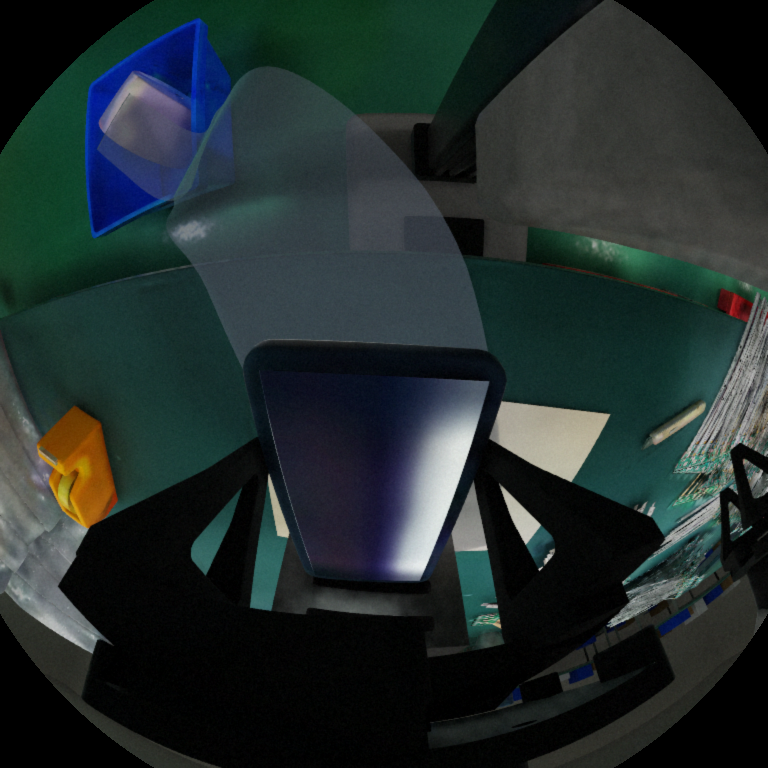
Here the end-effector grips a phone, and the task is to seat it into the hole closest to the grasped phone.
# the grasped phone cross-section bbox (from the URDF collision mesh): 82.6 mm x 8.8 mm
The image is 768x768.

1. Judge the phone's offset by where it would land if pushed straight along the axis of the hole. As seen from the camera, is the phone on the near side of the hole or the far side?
near

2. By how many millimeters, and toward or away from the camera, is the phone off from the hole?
1.4 mm toward the camera.

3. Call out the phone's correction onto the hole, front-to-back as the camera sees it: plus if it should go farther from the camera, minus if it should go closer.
+1.4 mm

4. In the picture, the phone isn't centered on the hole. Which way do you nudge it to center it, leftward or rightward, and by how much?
Rightward, 4.9 mm

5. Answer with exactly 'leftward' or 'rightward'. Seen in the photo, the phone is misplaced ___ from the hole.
leftward

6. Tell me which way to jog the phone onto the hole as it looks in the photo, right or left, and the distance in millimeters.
Right, 4.9 millimeters

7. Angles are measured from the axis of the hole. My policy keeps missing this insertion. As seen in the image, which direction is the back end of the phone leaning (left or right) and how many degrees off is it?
Left, 6 degrees

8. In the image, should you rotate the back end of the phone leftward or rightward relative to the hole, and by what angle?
Rightward, 6°

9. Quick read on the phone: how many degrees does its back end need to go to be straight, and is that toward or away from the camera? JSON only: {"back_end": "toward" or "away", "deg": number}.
{"back_end": "away", "deg": 6}

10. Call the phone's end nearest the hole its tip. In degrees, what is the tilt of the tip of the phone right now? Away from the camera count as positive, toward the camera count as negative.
+6°
